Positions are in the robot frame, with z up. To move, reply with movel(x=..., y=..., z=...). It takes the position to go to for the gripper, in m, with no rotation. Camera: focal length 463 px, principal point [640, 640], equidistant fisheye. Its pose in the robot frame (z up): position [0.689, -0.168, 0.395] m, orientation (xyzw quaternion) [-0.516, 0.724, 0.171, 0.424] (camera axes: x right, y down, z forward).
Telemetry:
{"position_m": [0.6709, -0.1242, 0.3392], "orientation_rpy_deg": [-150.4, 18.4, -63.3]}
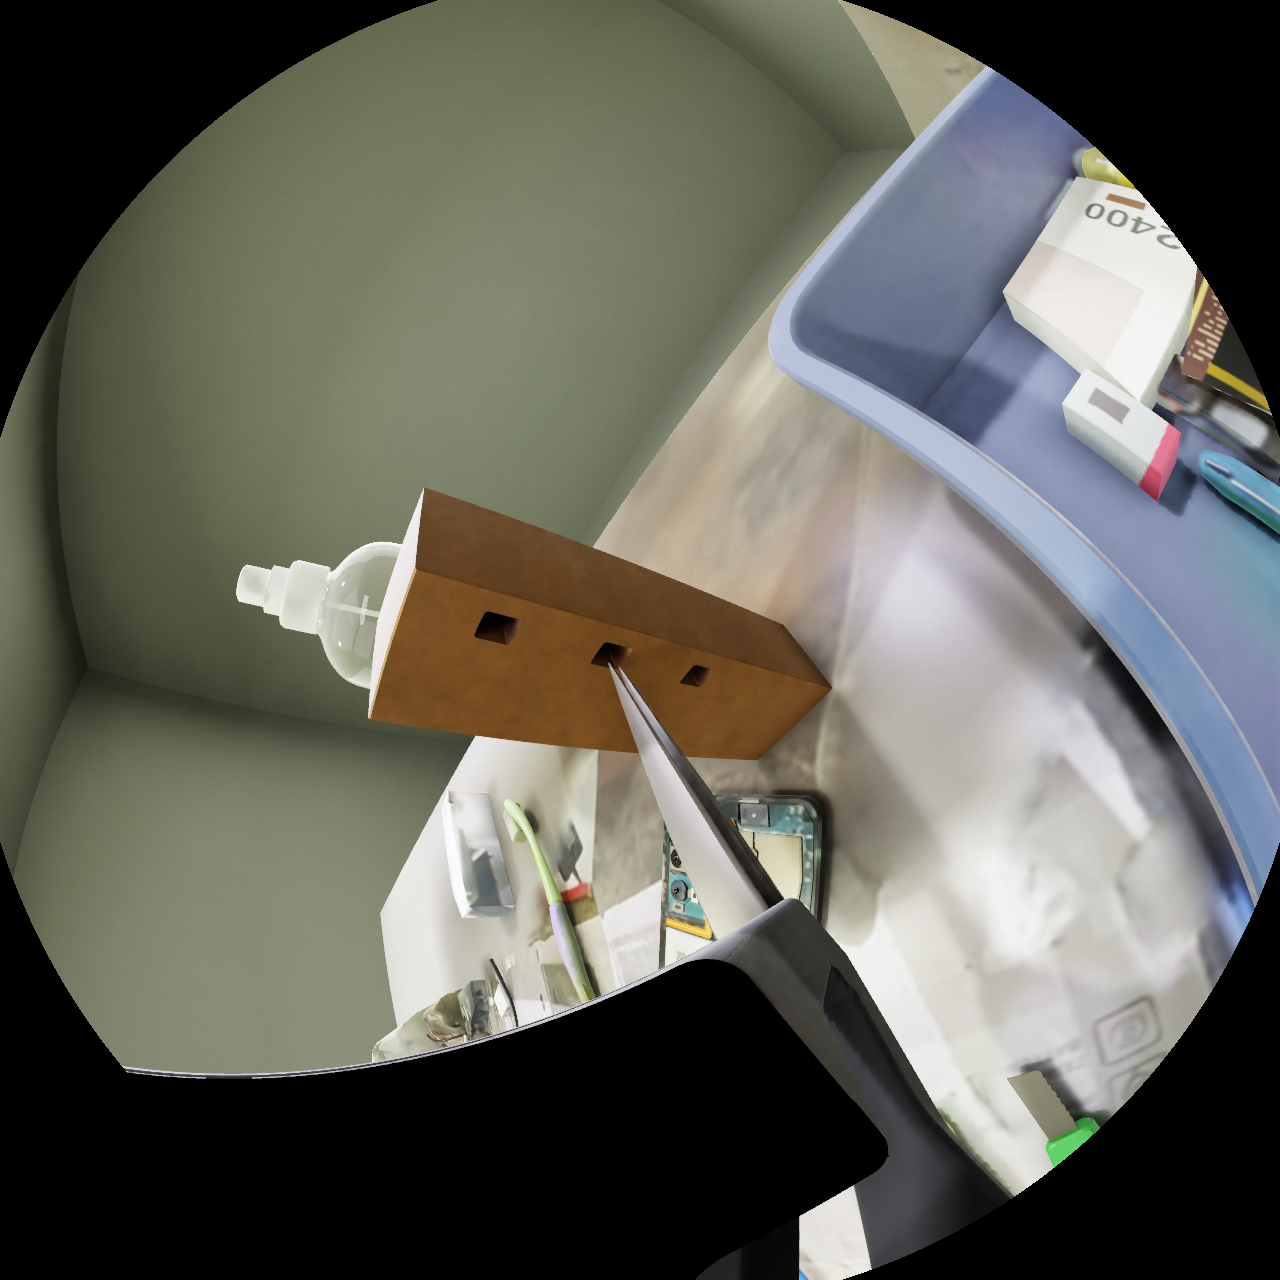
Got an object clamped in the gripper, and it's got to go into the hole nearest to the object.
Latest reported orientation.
[-150.4, 18.4, -63.3]
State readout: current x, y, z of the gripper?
[0.6709, -0.1242, 0.3392]
